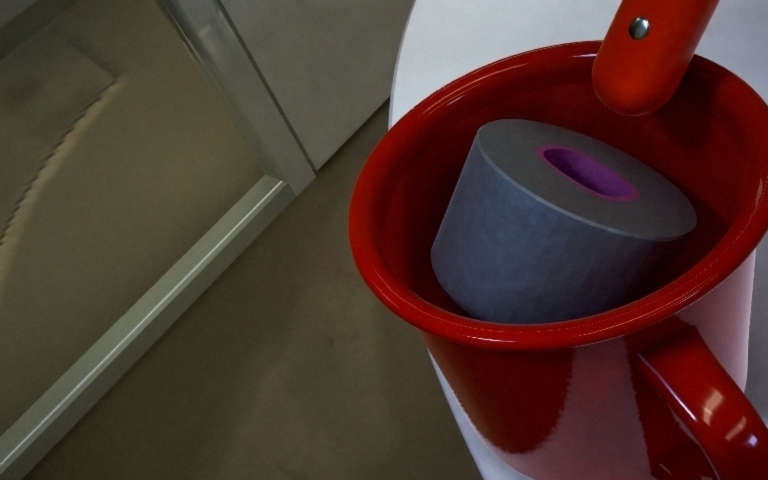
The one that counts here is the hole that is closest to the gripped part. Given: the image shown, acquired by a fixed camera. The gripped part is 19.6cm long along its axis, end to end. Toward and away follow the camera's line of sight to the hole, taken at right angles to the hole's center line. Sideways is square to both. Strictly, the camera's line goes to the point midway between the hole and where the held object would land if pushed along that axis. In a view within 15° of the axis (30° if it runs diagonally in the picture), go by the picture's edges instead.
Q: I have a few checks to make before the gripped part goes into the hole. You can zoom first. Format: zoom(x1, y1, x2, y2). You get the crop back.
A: zoom(490, 0, 760, 270)
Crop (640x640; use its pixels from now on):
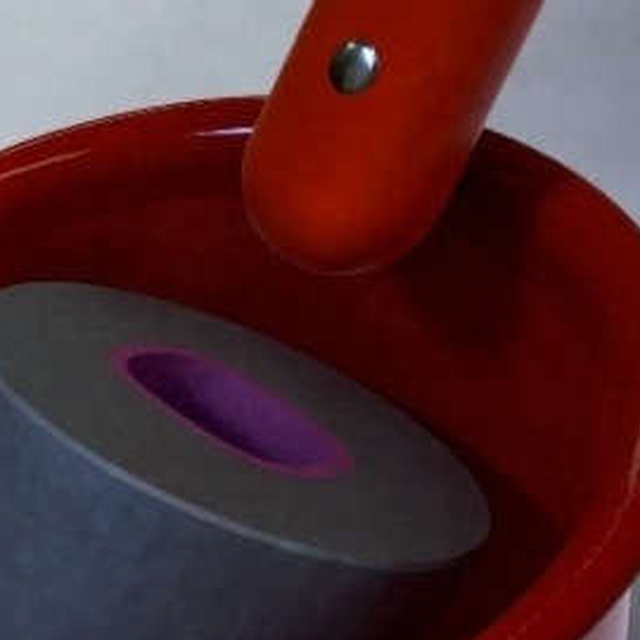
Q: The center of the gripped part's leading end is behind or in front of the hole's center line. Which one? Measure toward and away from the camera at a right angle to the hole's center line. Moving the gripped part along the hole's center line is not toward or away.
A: behind
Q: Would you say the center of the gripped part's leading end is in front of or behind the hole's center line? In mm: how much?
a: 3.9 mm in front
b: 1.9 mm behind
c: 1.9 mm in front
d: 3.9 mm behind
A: b
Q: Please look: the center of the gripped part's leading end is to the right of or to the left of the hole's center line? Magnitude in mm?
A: 0.0 mm
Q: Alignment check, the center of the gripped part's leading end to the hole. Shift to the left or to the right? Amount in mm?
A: 0.0 mm
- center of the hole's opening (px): [229, 407]
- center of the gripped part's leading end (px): [299, 264]
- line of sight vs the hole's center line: 71 degrees
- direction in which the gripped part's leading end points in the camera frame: [-0.28, 0.83, 0.49]
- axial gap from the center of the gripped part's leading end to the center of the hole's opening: 14.6 mm
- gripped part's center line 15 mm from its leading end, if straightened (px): [375, 110]
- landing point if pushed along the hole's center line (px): [232, 401]
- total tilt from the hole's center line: 1 degree
